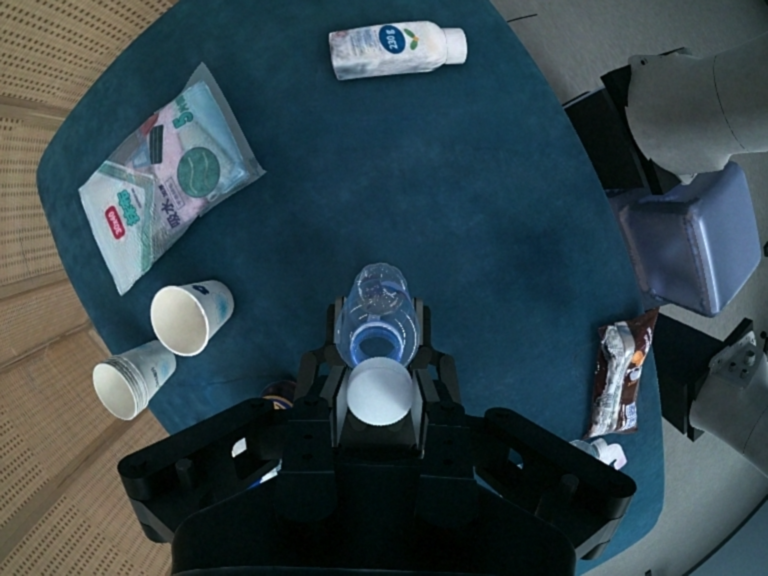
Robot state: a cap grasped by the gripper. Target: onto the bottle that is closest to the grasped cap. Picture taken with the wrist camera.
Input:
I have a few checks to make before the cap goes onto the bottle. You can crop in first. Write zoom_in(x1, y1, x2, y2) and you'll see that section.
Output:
zoom_in(320, 310, 440, 430)
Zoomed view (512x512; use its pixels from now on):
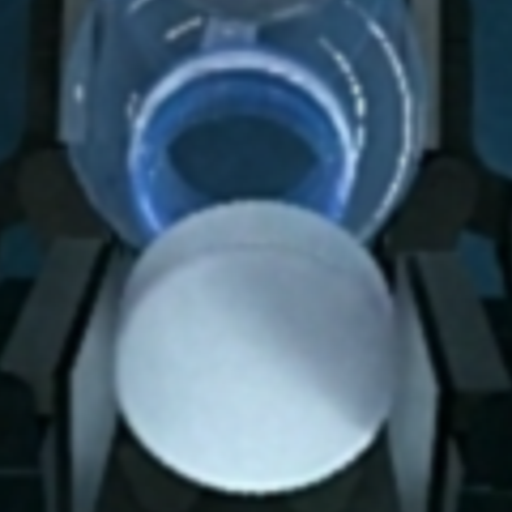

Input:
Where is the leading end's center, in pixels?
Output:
(256, 328)

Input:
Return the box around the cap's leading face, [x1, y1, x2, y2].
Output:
[119, 200, 394, 446]

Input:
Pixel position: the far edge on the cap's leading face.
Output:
(250, 446)

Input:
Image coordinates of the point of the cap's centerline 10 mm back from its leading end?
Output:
(254, 366)

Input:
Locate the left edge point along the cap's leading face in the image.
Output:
(119, 319)

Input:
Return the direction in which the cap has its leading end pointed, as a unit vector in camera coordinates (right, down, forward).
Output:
[0.01, -0.14, 0.99]

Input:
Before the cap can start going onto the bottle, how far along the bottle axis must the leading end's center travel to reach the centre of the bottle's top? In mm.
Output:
29.2 mm

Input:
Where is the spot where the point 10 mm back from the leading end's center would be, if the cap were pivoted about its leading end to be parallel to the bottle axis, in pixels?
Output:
(255, 372)

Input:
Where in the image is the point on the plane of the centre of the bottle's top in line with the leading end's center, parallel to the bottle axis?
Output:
(260, 221)

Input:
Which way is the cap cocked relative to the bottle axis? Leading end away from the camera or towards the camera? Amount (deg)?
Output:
Away, 4.5°

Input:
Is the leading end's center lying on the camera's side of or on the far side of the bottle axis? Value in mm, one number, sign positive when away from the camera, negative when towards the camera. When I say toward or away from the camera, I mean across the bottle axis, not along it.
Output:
3.1
